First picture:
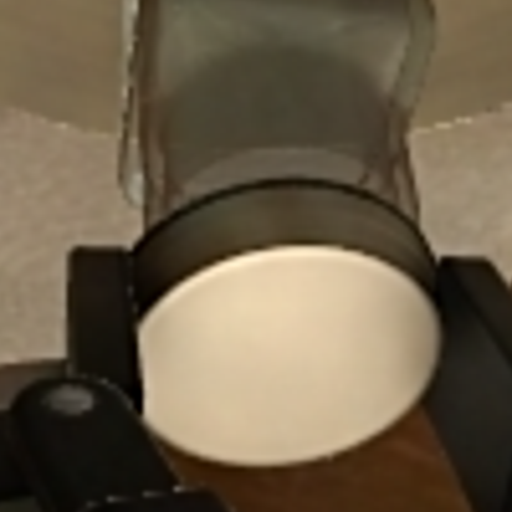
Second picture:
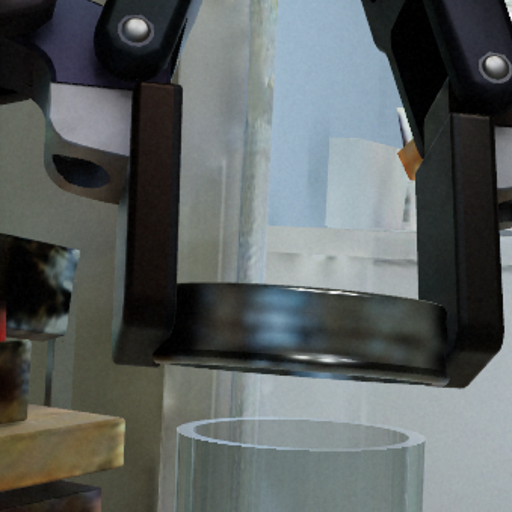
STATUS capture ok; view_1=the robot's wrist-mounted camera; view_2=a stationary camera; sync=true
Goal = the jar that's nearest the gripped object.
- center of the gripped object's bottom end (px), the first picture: x=273, y=302
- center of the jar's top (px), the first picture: x=282, y=232
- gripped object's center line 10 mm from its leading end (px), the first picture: x=283, y=358
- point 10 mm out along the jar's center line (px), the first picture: x=287, y=290
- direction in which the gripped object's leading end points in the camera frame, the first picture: [-0.01, -0.68, 0.73]
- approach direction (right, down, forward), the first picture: [0.06, -0.75, 0.66]
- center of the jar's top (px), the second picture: x=301, y=432
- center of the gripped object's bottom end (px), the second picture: x=300, y=374
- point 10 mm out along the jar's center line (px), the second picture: x=303, y=365
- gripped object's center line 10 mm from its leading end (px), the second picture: x=305, y=306
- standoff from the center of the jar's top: 9.1 mm
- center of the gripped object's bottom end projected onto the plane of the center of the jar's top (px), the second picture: x=298, y=435
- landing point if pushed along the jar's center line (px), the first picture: x=270, y=251
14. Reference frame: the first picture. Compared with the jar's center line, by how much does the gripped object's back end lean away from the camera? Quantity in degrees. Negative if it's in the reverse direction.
-5
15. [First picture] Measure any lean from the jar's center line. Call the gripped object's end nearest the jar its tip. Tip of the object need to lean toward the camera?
Yes
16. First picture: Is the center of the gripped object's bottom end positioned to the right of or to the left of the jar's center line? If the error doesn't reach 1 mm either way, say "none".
left
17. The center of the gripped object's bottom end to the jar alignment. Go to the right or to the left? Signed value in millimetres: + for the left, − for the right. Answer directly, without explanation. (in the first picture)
-1.9
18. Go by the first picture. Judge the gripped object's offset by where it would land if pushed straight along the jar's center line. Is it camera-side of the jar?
No.
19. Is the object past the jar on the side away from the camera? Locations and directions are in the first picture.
Yes
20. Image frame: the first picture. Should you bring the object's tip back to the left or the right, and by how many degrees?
The right, 5°
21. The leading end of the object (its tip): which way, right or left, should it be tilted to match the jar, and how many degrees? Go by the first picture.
Right, 5°
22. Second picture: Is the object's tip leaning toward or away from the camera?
It's leaning toward the camera.
